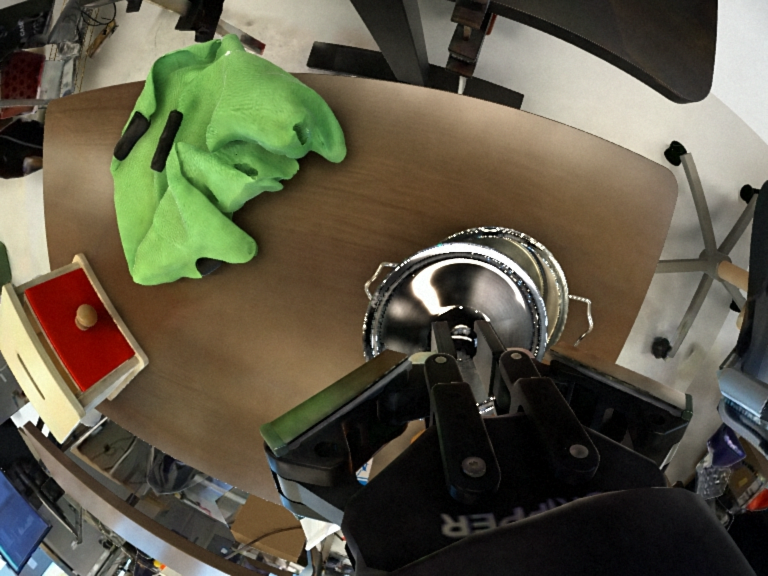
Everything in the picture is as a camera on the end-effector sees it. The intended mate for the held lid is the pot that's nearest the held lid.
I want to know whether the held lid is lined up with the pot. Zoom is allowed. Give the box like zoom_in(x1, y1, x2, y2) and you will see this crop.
zoom_in(230, 110, 620, 500)
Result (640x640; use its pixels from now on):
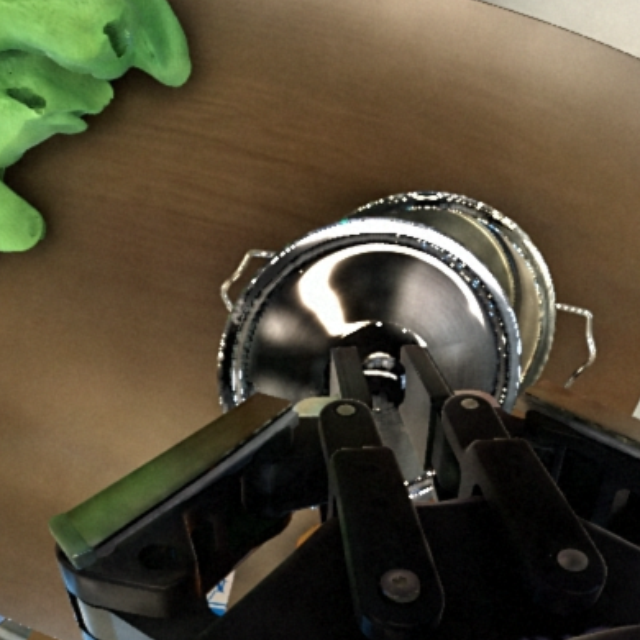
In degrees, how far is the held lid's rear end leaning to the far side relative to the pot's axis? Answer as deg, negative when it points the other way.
-11
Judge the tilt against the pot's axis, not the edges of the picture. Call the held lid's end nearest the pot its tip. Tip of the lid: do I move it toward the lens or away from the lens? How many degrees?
Toward the lens, 11°
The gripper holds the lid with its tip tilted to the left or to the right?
The tip is tilted to the left.
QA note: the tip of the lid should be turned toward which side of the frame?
Right
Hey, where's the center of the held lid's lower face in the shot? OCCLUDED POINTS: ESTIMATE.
(374, 374)
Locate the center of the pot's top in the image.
(422, 333)
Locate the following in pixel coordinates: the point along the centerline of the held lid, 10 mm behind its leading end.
(379, 383)
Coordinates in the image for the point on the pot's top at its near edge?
(397, 193)
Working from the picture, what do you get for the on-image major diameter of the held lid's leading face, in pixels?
269
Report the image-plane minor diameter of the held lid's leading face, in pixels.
253
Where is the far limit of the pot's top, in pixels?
(438, 448)
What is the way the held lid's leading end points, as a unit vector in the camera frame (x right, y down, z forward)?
[0.05, -0.13, 0.99]
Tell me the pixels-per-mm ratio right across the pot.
2.8
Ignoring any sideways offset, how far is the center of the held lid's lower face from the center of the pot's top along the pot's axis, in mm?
24.6 mm
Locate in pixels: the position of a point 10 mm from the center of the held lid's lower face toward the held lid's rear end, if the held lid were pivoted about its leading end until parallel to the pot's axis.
(375, 390)
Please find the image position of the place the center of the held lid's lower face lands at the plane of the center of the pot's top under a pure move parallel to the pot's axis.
(371, 341)
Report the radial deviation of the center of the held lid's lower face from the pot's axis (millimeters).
18.3
